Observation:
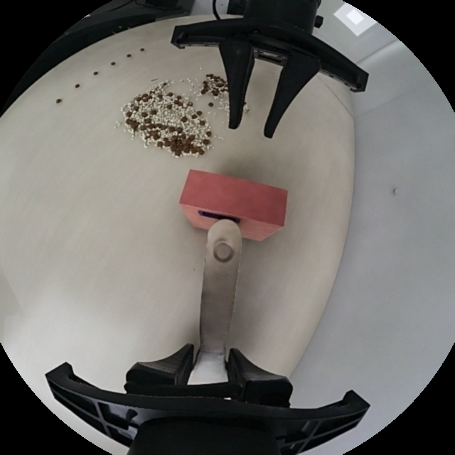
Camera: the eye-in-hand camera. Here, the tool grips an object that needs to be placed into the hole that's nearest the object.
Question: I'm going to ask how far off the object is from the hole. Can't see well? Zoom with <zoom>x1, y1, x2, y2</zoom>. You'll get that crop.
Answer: <zoom>130, 170, 300, 340</zoom>
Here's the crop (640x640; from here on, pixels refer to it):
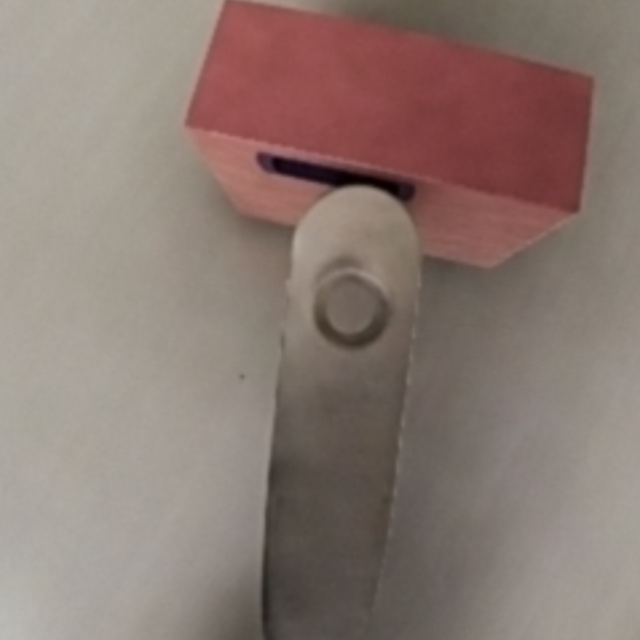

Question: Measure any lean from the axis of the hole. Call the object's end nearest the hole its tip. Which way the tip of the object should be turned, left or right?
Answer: It should be turned to the right.

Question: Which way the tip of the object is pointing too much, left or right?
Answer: It points too much to the left.

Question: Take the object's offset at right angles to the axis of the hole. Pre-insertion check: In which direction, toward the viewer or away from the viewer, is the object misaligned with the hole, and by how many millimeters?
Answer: Toward the viewer, 8.4 mm

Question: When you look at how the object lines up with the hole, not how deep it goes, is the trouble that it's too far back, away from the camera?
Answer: No

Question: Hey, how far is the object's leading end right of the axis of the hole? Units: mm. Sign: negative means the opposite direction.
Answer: 6.0

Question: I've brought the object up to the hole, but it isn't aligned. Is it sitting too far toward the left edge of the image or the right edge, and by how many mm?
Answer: The right edge, 6.0 mm

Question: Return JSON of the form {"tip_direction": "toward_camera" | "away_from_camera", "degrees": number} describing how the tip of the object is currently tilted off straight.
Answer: {"tip_direction": "toward_camera", "degrees": 5}

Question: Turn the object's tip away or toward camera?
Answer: away

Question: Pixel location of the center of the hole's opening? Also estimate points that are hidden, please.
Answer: [335, 177]

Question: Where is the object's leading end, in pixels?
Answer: [364, 186]

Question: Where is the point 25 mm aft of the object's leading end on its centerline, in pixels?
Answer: [350, 317]

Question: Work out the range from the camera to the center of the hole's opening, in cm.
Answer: 13.4 cm

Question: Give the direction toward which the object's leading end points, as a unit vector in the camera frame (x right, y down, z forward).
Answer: [0.11, -0.99, 0.12]

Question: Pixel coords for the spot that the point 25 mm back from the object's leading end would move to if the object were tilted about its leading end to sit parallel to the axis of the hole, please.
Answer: [336, 315]

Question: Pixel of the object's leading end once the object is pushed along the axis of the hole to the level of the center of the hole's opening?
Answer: [367, 173]
